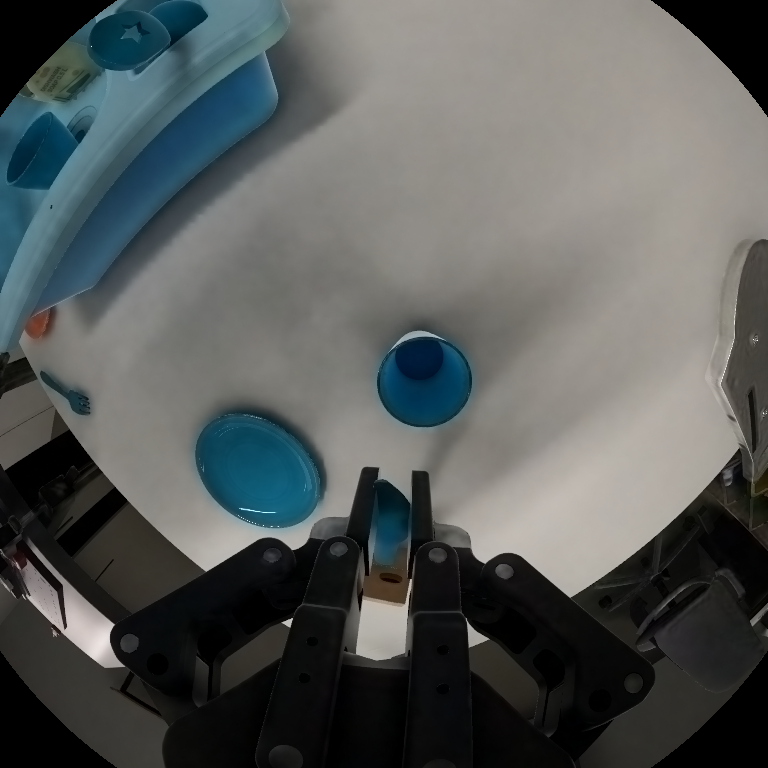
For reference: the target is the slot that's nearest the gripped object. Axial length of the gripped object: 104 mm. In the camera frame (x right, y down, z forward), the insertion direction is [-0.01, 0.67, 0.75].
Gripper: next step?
Tilt the gripped object's rear end 5 degrees down in the image, pivoting on its leading end. Move the gripped object 4.2 mm right and 9.2 mm down in the image. Then slide it straight in.
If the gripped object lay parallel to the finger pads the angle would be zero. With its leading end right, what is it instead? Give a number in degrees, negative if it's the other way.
-3
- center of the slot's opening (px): (390, 577)
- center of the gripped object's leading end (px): (384, 563)
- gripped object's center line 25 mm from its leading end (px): (385, 551)
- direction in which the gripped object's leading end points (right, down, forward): [-0.03, 0.73, 0.68]
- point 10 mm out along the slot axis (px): (391, 575)
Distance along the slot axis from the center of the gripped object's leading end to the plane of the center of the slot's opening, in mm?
Unclear from nearly end-on: about 0 to 12 mm. A look from the side would settle it.
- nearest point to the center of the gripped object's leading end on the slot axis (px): (390, 577)
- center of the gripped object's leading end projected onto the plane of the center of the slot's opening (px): (384, 563)
